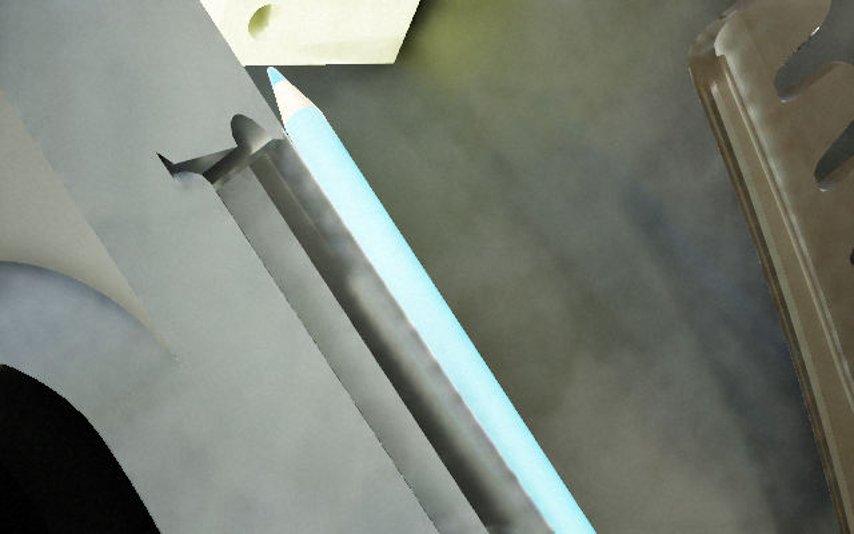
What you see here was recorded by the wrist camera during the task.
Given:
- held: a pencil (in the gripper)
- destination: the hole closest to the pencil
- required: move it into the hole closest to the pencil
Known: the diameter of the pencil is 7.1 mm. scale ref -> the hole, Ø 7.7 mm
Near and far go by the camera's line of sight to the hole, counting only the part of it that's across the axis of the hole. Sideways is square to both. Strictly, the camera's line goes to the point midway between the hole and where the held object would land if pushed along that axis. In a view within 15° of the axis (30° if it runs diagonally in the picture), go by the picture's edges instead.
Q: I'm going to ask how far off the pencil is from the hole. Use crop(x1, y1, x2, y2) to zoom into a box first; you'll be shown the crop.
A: crop(130, 0, 330, 200)
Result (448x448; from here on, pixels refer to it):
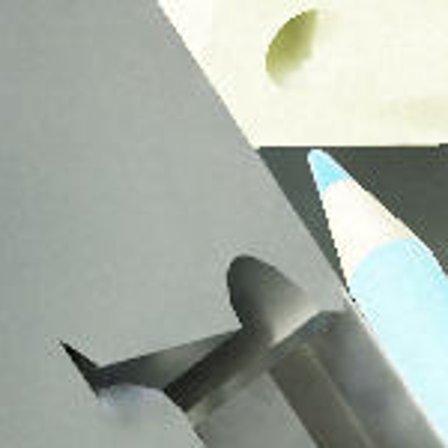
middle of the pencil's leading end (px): [314, 152]
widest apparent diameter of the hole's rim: 94 px
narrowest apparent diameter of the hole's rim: 68 px
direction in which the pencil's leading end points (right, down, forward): [-0.49, -0.74, 0.46]
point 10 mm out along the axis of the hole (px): [371, 116]
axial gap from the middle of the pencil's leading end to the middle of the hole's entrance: 5.9 mm
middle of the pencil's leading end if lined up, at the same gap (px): [344, 89]
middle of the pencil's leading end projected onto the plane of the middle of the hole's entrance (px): [277, 113]

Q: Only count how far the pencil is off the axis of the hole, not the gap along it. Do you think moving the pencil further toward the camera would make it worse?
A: No

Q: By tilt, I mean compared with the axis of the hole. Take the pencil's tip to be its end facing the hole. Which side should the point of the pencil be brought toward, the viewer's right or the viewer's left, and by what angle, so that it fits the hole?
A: The viewer's left, 8°

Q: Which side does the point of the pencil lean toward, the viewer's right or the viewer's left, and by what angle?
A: The viewer's right, 8°

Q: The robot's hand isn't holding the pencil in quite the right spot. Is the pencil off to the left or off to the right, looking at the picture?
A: It's off to the left.
